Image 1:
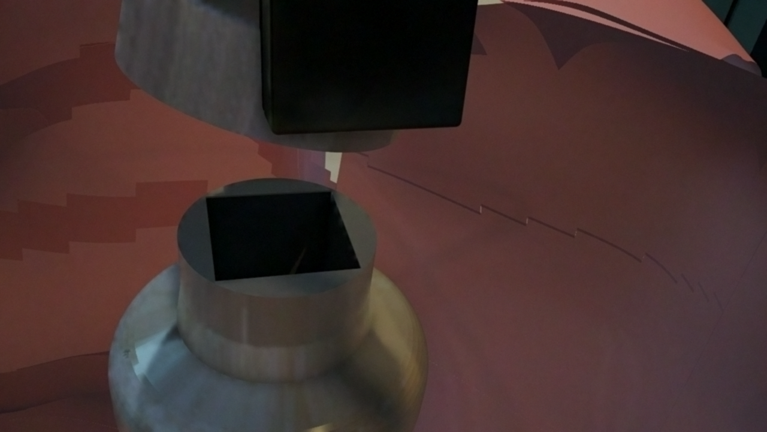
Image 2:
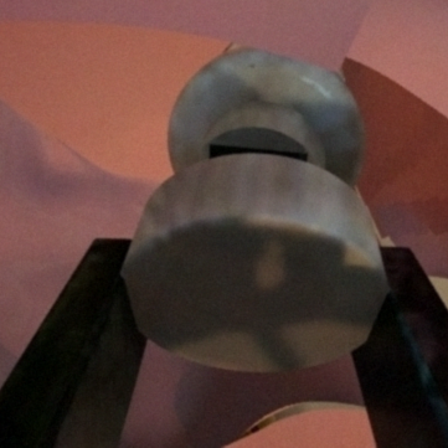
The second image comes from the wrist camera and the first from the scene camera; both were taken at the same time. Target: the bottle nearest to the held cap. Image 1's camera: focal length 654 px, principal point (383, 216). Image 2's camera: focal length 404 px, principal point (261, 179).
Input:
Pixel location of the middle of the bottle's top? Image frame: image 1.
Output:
(279, 229)

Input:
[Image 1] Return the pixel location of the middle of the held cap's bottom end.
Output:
(266, 85)

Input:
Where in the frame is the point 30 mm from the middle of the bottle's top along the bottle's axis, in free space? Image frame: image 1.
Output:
(286, 43)

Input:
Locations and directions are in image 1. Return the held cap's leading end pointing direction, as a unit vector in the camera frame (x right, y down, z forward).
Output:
[-0.32, 0.84, 0.43]

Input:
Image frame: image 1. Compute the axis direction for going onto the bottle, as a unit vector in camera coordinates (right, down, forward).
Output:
[-0.12, 0.82, 0.56]

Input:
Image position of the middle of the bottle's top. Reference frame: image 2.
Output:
(255, 192)

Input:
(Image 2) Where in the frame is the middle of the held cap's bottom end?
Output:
(256, 246)

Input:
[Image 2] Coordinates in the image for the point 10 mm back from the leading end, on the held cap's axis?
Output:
(253, 298)

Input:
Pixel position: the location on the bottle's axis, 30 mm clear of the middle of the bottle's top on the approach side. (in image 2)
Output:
(237, 282)

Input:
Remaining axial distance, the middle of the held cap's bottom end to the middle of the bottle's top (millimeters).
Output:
23.1 mm

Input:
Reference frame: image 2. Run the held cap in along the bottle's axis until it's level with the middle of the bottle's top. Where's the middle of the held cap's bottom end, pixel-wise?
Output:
(266, 185)

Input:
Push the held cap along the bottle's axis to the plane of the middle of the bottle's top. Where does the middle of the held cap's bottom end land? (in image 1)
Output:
(263, 222)

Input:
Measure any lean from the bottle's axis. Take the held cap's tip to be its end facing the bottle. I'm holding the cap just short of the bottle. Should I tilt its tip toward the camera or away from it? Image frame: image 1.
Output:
Away from the camera.

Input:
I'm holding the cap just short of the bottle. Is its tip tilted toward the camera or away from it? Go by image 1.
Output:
Toward the camera.

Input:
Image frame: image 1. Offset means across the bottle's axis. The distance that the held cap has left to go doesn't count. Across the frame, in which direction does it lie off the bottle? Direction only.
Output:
left

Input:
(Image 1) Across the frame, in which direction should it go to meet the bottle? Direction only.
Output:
right

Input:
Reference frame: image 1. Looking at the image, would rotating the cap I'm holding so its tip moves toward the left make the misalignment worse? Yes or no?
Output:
Yes

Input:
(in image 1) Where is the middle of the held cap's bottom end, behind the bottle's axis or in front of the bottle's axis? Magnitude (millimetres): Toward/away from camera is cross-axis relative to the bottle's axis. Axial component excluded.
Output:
1.9 mm behind

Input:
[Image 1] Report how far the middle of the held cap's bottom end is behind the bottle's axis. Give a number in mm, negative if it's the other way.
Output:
1.9
